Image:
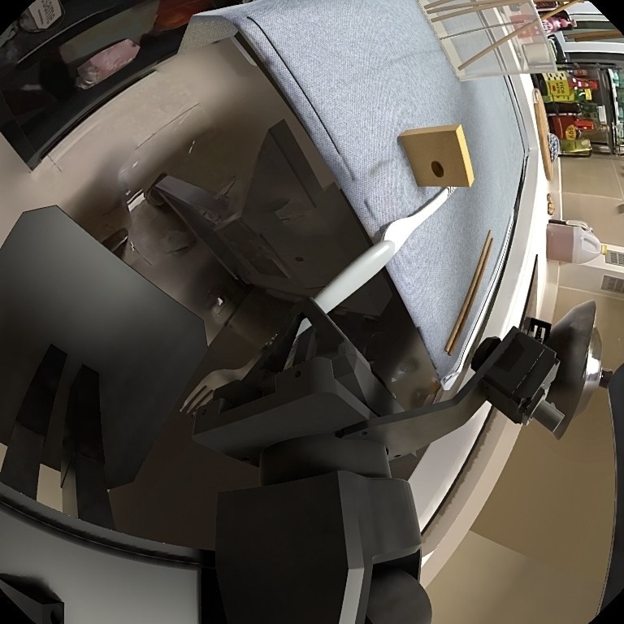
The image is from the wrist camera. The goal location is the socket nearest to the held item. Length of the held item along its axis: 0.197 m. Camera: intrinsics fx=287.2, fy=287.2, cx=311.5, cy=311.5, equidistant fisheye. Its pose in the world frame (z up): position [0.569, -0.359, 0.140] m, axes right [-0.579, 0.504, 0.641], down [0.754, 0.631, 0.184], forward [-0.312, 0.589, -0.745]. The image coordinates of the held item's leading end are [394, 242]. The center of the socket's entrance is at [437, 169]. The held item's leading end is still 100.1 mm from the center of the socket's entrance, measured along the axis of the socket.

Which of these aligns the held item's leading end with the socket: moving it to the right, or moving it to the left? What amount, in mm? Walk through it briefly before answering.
Leading end at [394, 242], socket at [437, 169]
Gap along the axis ≈ 100.1 mm
Pushed straight in, it lands at [440, 173]
Its miss has a component of 5.0 px to the right
Scale that way ≈ 1.13 px/mm
Offset = 5.0 / 1.13 = 4.4 mm
Answer: 4.4 mm left
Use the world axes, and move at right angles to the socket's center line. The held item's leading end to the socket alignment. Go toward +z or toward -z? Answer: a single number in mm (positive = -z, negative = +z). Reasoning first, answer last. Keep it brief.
Move to the right ≈ -4.4 mm, along [0.00, 0.73, 0.69]
Move away from the viewer ≈ -2.4 mm, along [0.00, 0.69, -0.73]
z: -4.4 × 0.69 + -2.4 × -0.73 = -1.3 mm
Answer: 1.3
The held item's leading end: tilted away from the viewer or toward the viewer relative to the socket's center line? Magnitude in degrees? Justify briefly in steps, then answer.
If it were straight, the held item would be seen about 51° from end-on
It's seen about 72° from end-on
Its rear end leans 72 - 51 = 21° away from the viewer, so its leading end points toward the viewer
Answer: 21° toward
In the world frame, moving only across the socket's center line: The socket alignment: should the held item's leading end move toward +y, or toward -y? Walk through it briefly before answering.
Move to the right ≈ -4.4 mm, along [0.00, 0.73, 0.69]
Move away from the viewer ≈ -2.4 mm, along [0.00, 0.69, -0.73]
y: -4.4 × 0.73 + -2.4 × 0.69 = -4.9 mm
Answer: -y
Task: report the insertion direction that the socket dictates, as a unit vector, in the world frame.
[-1.00, 0.00, 0.00]
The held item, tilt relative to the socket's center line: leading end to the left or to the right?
right
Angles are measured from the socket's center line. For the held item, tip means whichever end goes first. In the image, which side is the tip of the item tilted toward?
Right
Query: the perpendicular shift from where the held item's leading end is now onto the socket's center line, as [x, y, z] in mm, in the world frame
[0.0, -4.8, -1.3]
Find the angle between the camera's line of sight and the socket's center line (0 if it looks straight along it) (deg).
34
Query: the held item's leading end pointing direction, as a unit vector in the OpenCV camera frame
[0.76, -0.65, -0.06]
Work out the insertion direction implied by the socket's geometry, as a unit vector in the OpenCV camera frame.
[0.58, -0.75, 0.31]
